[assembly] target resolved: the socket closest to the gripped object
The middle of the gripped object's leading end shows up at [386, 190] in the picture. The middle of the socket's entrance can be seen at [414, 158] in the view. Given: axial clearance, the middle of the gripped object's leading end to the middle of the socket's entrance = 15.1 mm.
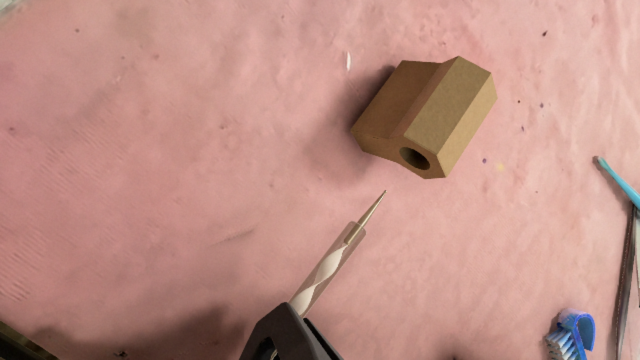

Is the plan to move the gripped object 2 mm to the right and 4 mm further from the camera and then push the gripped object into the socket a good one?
No. That move goes the wrong way. Swing the gripped object's rear end 3 degrees to the right and 5 degrees nearer to the camera, pivoting on its leading end. Shift the gripped object 2 mm to the right and 4 mm nearer to the camera. Then push it straight in.
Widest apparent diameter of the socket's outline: 36 px
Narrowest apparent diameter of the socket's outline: 15 px
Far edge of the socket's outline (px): [410, 164]
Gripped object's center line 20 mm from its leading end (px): [353, 233]
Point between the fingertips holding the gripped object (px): [283, 320]
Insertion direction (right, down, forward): [0.57, -0.77, 0.28]
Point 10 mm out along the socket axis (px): [400, 179]
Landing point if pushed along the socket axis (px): [407, 159]
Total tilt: 6 degrees
